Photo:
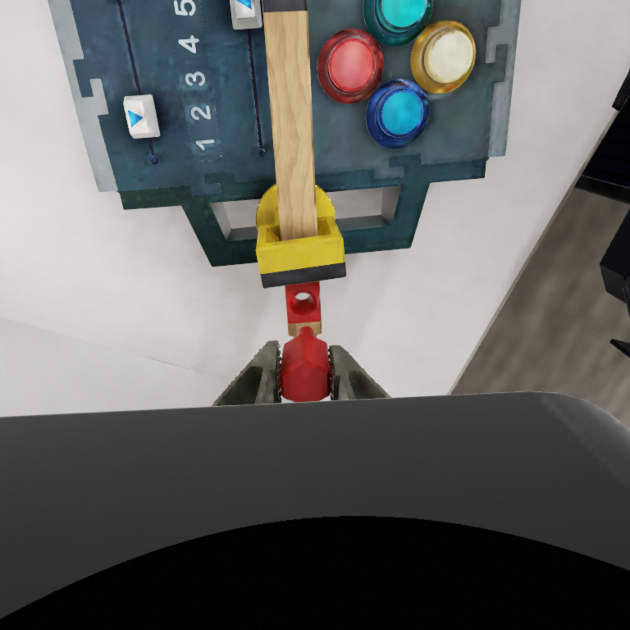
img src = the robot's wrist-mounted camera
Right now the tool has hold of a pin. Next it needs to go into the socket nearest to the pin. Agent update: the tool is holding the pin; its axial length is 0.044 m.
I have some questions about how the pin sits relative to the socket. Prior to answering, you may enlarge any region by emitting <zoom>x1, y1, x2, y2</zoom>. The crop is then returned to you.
<zoom>260, 260, 360, 360</zoom>
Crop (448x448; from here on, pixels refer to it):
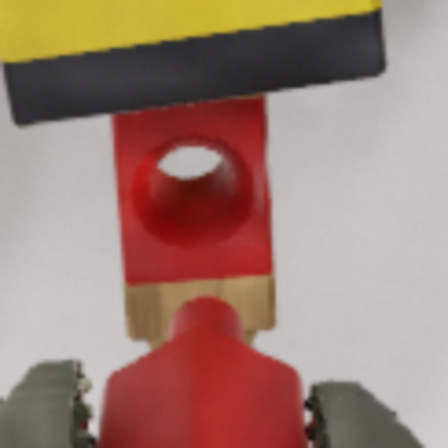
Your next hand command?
Swing the pin's back end 3 degrees right, pivoting on its leading end. Shift the pin 3.1 mm toward the camera. Then push it straight in.
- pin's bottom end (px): [206, 307]
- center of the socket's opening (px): [193, 193]
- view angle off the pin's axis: 26 degrees
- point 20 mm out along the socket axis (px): [204, 278]
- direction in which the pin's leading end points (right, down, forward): [-0.01, -0.41, 0.91]
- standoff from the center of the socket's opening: 19.9 mm
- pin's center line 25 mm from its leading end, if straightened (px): [222, 441]
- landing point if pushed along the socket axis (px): [195, 220]
